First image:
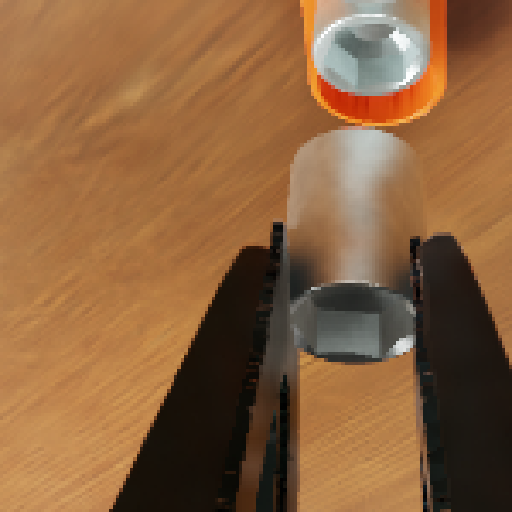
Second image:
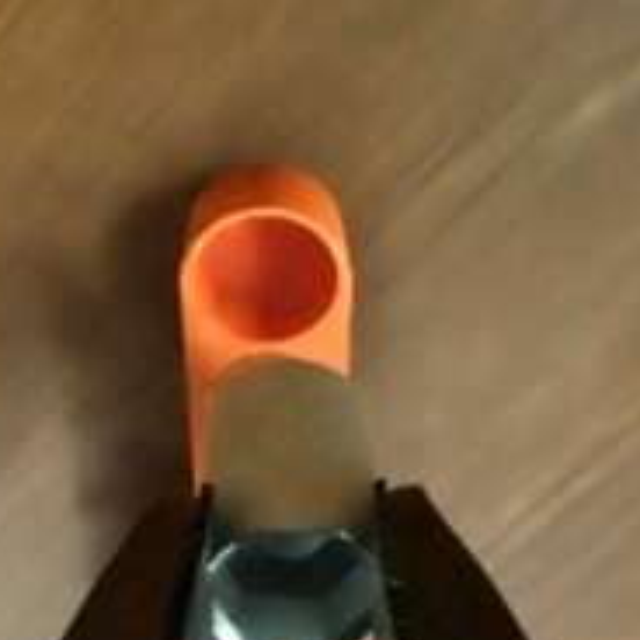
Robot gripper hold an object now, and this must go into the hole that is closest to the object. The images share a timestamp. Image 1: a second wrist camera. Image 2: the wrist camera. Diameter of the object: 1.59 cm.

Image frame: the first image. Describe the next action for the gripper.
Move the object 2.4 mm to the right and 4.7 mm away from the viewer. Then slide it straight in.
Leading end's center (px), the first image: (357, 169)
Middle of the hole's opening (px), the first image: (378, 84)
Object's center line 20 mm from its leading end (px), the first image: (352, 322)
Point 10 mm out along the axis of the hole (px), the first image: (377, 142)
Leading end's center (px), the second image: (288, 422)
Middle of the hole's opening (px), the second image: (265, 279)
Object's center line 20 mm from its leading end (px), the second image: (294, 592)
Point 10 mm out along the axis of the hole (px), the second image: (265, 332)
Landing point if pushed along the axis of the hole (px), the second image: (285, 317)
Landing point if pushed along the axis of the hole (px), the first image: (360, 59)
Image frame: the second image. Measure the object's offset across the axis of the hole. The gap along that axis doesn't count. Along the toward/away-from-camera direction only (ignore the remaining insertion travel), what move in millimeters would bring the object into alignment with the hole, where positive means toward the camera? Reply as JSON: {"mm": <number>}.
{"mm": 4.8}
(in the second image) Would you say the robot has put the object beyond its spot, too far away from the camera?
Yes
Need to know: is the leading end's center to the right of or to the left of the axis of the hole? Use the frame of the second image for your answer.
Right
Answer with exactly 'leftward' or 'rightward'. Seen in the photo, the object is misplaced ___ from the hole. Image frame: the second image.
rightward
